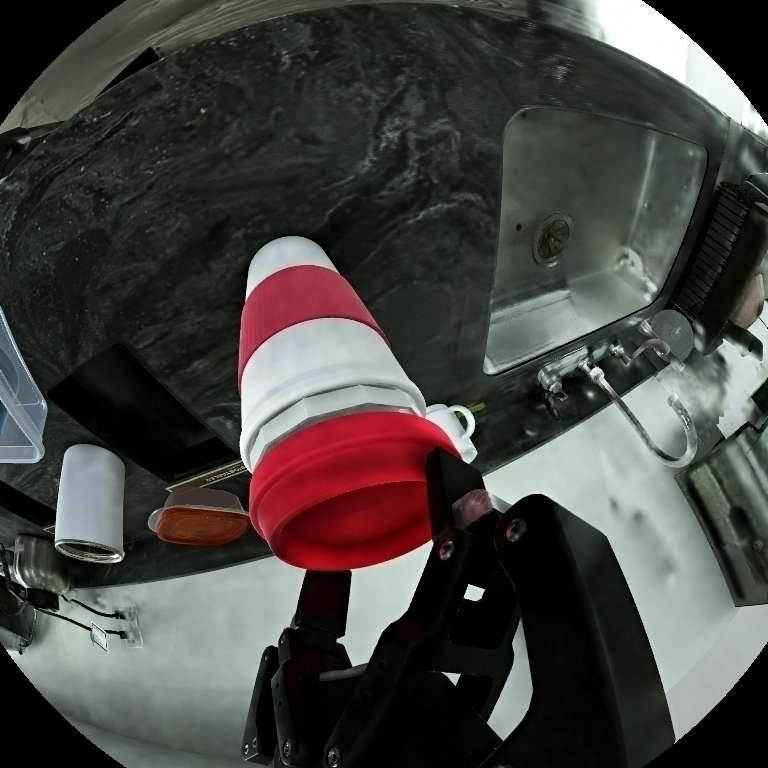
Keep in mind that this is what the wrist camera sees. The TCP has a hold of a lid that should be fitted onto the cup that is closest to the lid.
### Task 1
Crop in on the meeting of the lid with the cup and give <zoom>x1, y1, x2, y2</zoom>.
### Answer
<zoom>160, 250, 530, 620</zoom>
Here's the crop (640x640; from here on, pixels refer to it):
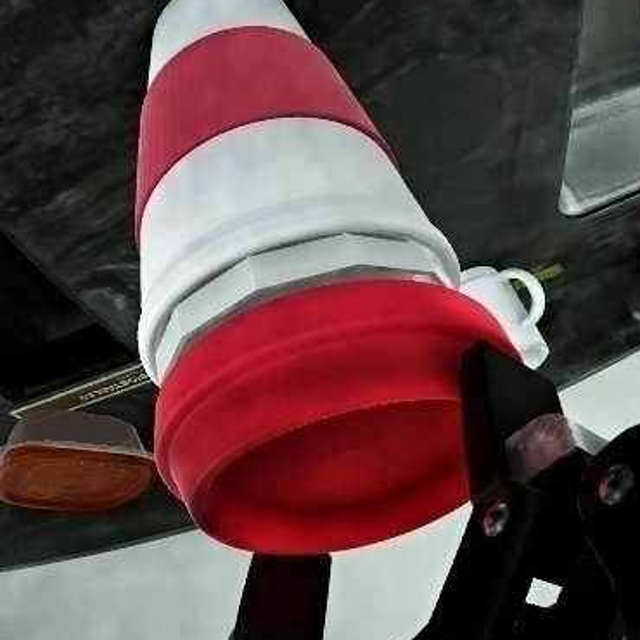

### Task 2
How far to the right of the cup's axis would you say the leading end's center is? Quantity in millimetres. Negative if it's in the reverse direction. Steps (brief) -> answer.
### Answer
Leading end at [339, 412], cup at [317, 364]
Gap along the axis ≈ 14.5 mm
Pushed straight on, it lands at [322, 363]
Its miss has a component of 5.5 px right
Scale that way ≈ 3.82 px/mm
Offset = 5.5 / 3.82 = 1.4 mm
=> +1.4

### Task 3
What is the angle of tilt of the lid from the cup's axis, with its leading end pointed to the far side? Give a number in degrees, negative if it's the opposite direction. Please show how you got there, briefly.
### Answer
If it were straight, the lid would be seen about 69° from end-on
It's seen about 58° from end-on
Its tail end leans 69 - 58 = 11° to the near side, so its leading end points to the far side
=> +11

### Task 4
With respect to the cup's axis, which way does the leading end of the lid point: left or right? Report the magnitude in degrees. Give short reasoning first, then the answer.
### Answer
Leading end at [339, 412]
20 mm back along its center line: [360, 482]
If it were straight, that would be at [366, 485]
The difference has a component of 4.3 px left
At about 4.31 px/mm, that's 4.3 / 4.31 = 1.0 mm
Its tail end leans asin(1.0 / 20) = 3° that way, so its leading end points right
=> right, 3°

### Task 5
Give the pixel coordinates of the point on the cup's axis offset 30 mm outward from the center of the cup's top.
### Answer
[354, 470]

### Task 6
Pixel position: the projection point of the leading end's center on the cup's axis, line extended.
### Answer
[334, 414]
